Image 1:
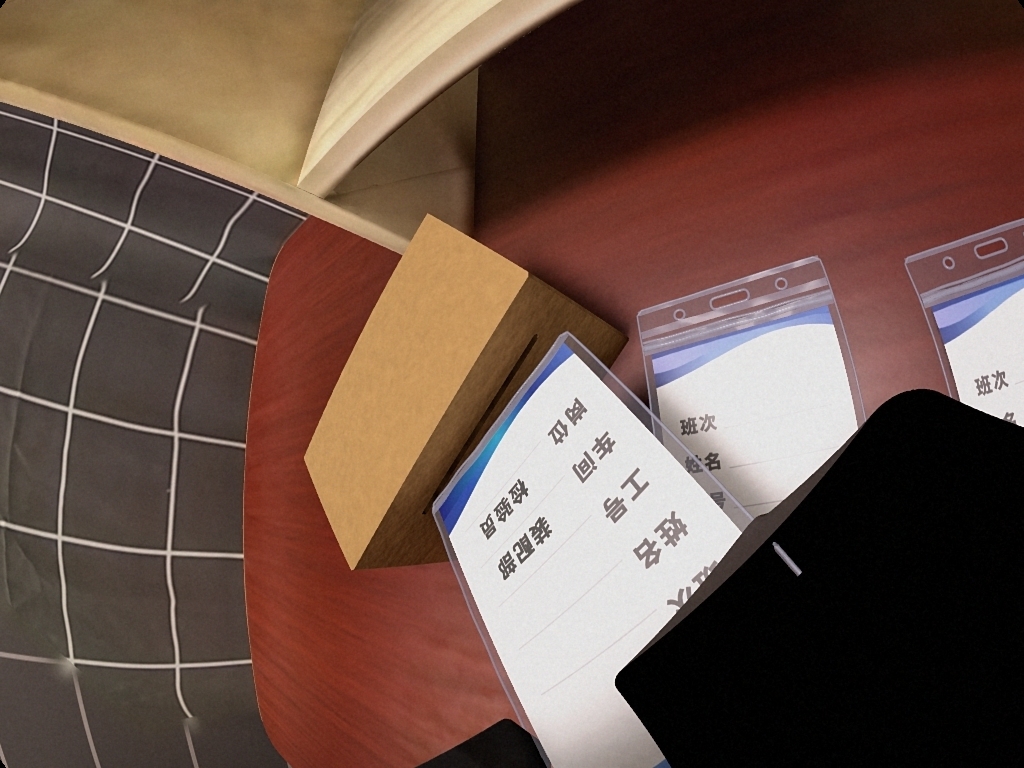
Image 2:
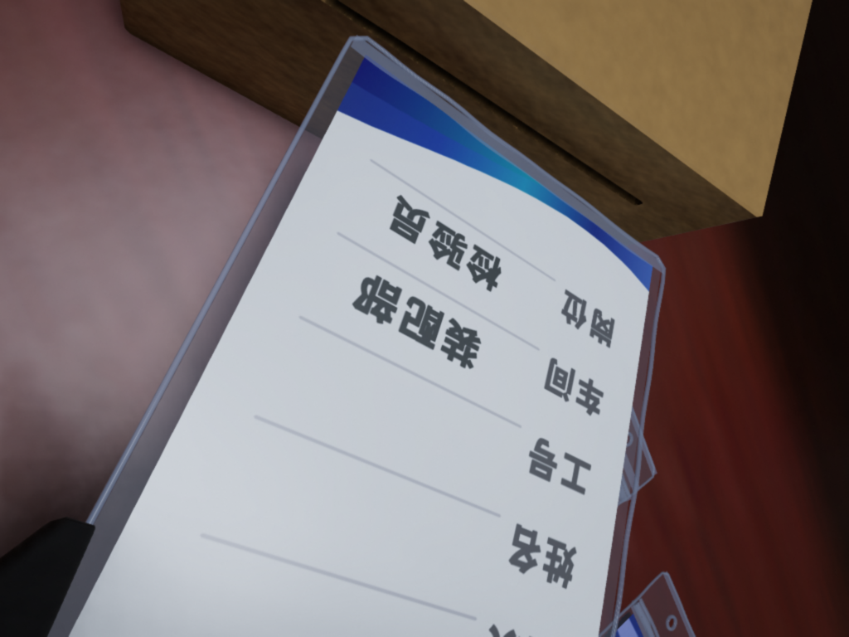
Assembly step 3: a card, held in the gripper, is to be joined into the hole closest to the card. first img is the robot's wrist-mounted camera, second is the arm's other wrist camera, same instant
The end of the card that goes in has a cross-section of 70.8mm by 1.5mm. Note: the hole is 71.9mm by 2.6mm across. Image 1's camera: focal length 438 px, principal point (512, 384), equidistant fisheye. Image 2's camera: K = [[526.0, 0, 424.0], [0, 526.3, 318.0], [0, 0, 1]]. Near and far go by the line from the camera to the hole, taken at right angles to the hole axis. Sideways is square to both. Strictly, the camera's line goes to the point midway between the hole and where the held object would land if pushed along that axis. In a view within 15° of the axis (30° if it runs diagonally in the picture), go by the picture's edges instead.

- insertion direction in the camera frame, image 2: [0.33, -0.93, 0.19]
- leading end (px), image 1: (491, 426)

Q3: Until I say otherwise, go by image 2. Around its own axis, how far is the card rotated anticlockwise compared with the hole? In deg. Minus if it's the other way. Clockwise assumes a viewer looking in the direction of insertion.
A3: -1

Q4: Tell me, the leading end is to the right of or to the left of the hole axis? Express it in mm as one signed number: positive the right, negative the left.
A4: +8

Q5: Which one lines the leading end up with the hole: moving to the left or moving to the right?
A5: left
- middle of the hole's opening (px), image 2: (497, 110)
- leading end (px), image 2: (532, 161)

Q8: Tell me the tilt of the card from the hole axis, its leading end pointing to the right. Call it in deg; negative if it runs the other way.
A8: -1
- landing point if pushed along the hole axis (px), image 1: (478, 411)
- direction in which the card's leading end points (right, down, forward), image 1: [-0.39, -0.54, 0.74]
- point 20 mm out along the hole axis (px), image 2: (462, 211)
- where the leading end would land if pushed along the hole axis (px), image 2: (544, 124)
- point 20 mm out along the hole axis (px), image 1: (511, 475)
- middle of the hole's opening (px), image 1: (474, 432)
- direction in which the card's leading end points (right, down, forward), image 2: [0.29, -0.87, 0.40]

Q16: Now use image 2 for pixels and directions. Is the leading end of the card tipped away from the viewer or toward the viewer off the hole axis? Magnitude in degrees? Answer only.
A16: 13° away
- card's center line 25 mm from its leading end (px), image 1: (527, 488)
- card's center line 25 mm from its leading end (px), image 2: (497, 284)
